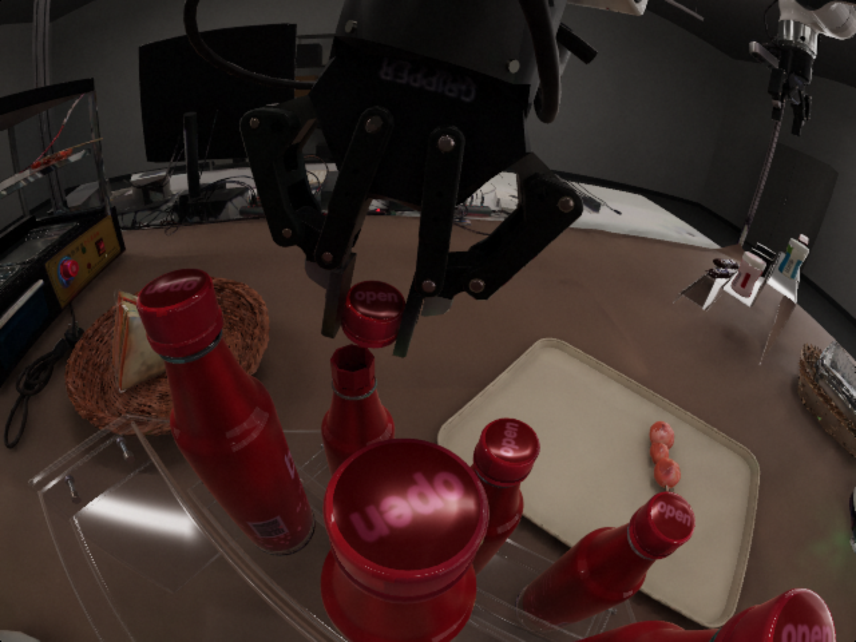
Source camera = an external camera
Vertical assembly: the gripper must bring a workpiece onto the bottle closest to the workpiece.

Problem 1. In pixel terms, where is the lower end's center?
(371, 324)

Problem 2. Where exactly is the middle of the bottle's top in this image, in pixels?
(352, 358)

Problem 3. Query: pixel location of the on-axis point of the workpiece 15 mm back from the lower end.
(375, 302)

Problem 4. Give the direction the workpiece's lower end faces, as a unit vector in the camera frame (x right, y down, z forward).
[-0.25, 0.67, 0.70]

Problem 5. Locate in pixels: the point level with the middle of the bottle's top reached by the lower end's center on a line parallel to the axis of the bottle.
(371, 364)

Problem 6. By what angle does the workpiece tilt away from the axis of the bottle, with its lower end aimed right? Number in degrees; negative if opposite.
-8

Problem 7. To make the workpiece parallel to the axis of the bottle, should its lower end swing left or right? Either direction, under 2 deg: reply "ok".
Right

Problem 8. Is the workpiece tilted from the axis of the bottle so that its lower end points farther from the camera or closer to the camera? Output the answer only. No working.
Farther

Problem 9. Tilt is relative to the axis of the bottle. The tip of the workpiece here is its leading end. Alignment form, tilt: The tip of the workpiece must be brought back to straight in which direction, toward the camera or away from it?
The tip must be brought back 11° toward the camera.

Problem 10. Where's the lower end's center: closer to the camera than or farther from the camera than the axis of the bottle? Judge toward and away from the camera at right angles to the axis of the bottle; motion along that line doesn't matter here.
Closer

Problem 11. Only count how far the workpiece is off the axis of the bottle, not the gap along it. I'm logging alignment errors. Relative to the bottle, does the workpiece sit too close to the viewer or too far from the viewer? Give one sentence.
It sits too close to the viewer.

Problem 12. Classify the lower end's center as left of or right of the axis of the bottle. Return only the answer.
Right

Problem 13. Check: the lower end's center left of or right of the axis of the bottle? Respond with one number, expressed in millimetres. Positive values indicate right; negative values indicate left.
+10.2
